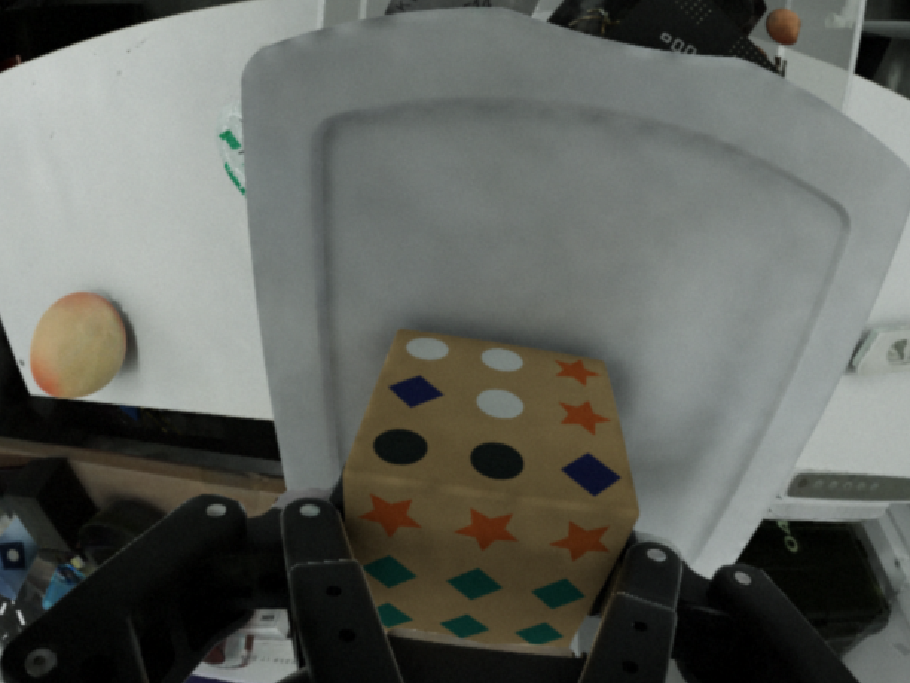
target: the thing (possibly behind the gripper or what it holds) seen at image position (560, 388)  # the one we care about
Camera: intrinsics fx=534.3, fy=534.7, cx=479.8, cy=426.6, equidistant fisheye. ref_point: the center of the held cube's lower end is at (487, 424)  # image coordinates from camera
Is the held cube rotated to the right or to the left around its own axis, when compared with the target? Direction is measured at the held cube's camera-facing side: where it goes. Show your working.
Across its leading end, its midline runs from (392, 410) to (580, 438)
Matched to the target, that would run from (392, 413) to (581, 435)
So it's rolled about 2° to the right
=> Right

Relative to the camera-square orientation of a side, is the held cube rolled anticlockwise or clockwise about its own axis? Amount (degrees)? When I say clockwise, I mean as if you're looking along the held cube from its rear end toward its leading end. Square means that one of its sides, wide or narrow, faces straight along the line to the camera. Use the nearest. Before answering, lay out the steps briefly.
Across its leading end, its midline runs from (392, 410) to (580, 438)
Square to the camera, that would run from (392, 416) to (582, 431)
So it's rolled about 5° clockwise
=> Clockwise, 5°

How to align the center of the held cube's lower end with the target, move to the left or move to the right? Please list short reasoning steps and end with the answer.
Leading end at (487, 424), target at (560, 388)
Gap along the axis ≈ 2.8 mm
Pushed straight on, it lands at (487, 418)
Its miss has a component of 72.9 px to the left
Scale that way ≈ 3.36 px/mm
Offset = 72.9 / 3.36 = 21.7 mm
=> Right

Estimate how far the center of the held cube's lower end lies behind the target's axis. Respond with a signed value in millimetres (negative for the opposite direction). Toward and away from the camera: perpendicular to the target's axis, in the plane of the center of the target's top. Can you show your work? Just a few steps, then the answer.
Leading end at (487, 424), target at (560, 388)
Gap along the axis ≈ 2.8 mm
Pushed straight on, it lands at (487, 418)
Its miss has a component of 30.0 px away from the viewer
Scale that way ≈ 2.74 px/mm
Offset = 30.0 / 2.74 = 10.9 mm
=> +10.9

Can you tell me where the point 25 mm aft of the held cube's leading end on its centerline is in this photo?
(482, 482)

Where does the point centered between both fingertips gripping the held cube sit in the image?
(480, 480)

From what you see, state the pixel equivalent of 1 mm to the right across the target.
3.4

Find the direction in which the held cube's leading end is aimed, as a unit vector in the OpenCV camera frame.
[0.06, -0.62, 0.78]

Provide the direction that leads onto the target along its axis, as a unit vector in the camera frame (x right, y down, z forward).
[0.06, -0.61, 0.79]
